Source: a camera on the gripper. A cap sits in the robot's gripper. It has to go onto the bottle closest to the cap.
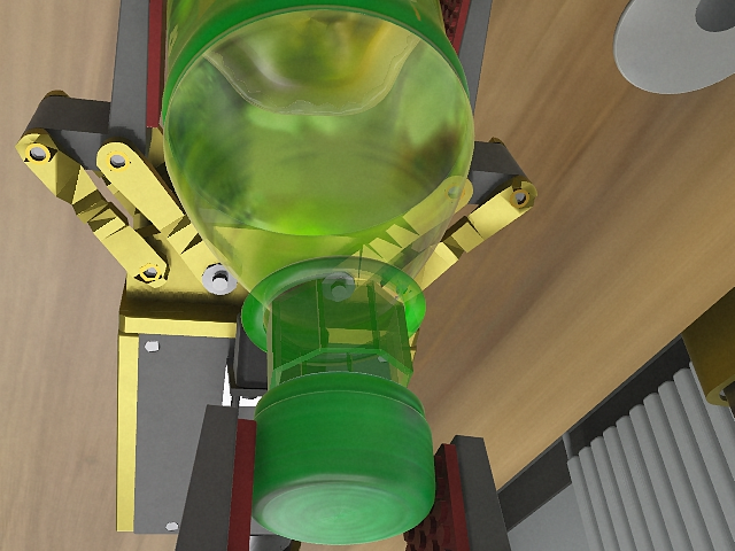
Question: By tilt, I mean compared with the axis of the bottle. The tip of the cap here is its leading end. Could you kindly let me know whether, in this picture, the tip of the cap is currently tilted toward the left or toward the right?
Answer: The tip is tilted toward the right.
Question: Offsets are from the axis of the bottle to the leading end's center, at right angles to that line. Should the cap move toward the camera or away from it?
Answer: toward
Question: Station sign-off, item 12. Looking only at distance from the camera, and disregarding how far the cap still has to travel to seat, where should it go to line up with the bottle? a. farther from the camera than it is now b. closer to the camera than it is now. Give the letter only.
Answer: b
